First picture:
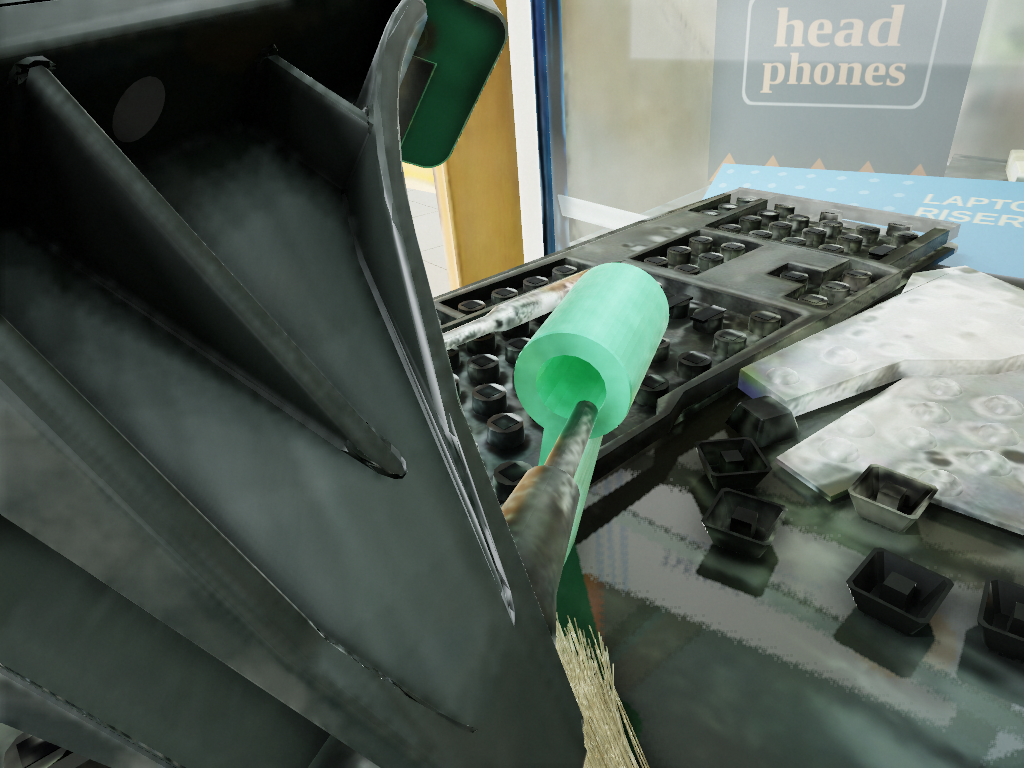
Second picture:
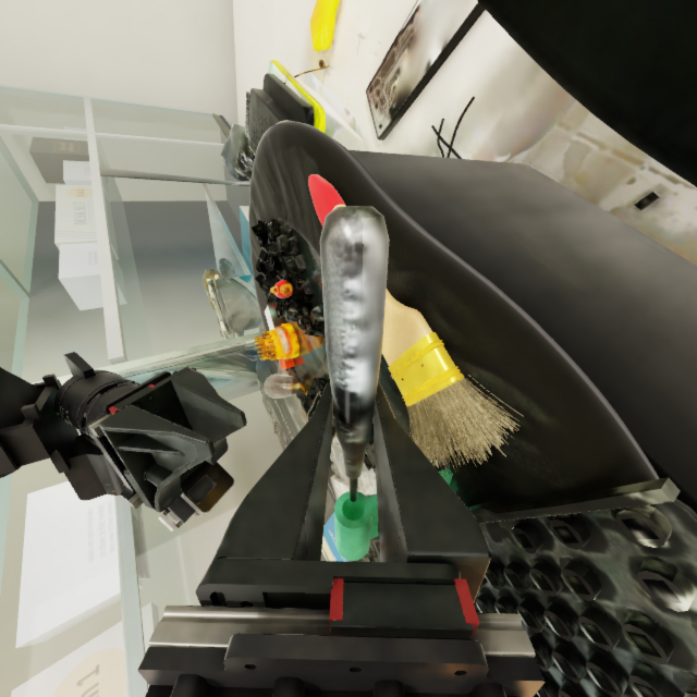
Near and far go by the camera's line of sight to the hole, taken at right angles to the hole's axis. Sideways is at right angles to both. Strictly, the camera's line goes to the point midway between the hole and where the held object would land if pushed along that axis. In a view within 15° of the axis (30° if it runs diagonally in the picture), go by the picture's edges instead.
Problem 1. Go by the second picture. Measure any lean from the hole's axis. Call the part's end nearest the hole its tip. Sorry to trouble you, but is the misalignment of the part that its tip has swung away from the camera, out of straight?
No
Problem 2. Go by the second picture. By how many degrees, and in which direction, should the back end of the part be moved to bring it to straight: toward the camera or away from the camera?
3°, toward the camera
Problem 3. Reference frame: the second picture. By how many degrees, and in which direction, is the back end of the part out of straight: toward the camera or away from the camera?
3°, away from the camera
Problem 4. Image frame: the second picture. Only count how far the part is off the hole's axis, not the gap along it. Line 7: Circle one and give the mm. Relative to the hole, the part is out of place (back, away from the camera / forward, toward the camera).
Back, away from the camera, 4.5 mm
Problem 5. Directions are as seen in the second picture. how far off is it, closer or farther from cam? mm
farther, 4.5 mm
